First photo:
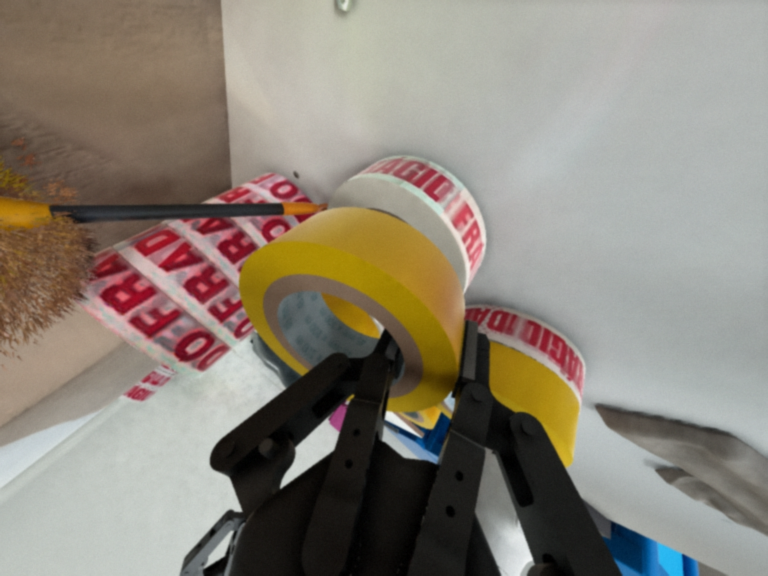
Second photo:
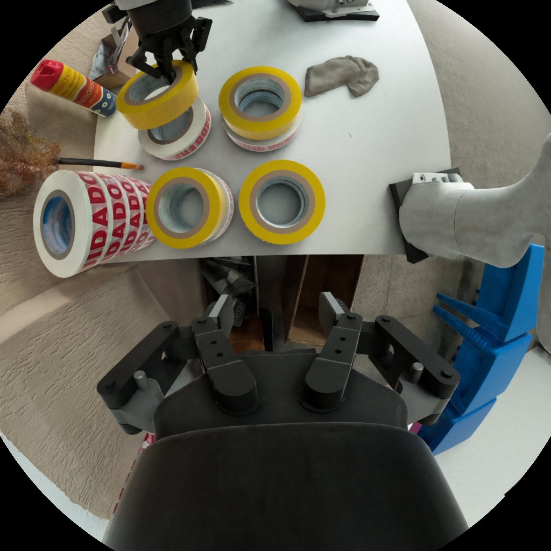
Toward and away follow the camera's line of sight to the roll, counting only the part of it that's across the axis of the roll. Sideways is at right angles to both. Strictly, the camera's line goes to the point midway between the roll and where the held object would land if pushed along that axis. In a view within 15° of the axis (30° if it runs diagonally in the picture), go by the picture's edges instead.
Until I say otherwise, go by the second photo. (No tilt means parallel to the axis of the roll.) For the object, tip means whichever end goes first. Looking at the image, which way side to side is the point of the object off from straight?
Left
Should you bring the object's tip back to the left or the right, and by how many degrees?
The right, 14°
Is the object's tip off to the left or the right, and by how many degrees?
The left, 14°
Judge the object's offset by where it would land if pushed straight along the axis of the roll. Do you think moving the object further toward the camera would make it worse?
No
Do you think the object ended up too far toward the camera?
No
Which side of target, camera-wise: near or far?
Far.
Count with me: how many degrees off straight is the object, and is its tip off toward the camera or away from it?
11 degrees, toward the camera.
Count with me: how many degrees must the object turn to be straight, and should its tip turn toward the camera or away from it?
11 degrees, away from the camera.
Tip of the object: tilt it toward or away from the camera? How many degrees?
Away, 11°
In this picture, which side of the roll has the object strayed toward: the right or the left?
It has strayed toward the right.
